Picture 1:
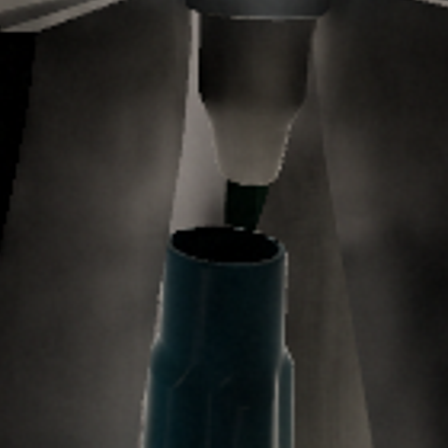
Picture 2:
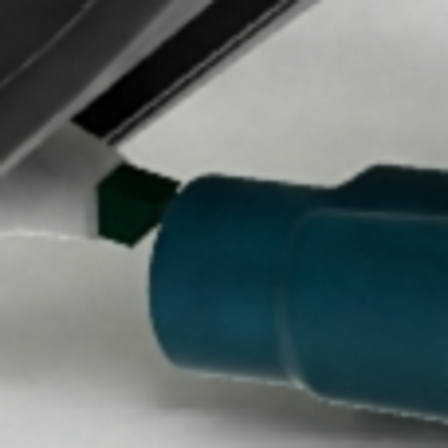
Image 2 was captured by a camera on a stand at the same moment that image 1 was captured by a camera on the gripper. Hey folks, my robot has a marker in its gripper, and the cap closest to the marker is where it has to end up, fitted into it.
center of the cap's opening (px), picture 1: [224, 243]
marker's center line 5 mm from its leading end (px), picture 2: [111, 191]
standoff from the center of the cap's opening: 4 mm
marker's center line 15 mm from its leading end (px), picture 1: [249, 86]
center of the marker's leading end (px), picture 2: [170, 211]
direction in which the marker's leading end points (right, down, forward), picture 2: [0.85, 0.27, -0.45]
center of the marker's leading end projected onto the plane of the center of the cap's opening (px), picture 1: [242, 256]
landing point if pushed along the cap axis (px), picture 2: [213, 216]
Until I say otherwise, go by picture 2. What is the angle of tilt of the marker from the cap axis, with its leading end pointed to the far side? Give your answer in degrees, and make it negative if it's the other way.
3
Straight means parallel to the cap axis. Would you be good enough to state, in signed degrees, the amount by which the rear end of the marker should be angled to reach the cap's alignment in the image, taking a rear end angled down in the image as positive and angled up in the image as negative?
+11°
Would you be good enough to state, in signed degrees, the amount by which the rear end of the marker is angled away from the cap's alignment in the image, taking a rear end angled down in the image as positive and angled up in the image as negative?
-11°
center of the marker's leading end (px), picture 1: [243, 221]
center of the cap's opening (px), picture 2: [199, 273]
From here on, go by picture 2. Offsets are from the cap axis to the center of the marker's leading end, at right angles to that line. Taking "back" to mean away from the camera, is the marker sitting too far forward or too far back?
too far back
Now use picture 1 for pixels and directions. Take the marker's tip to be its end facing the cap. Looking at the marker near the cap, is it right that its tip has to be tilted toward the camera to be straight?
Yes
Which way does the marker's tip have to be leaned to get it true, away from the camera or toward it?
Toward
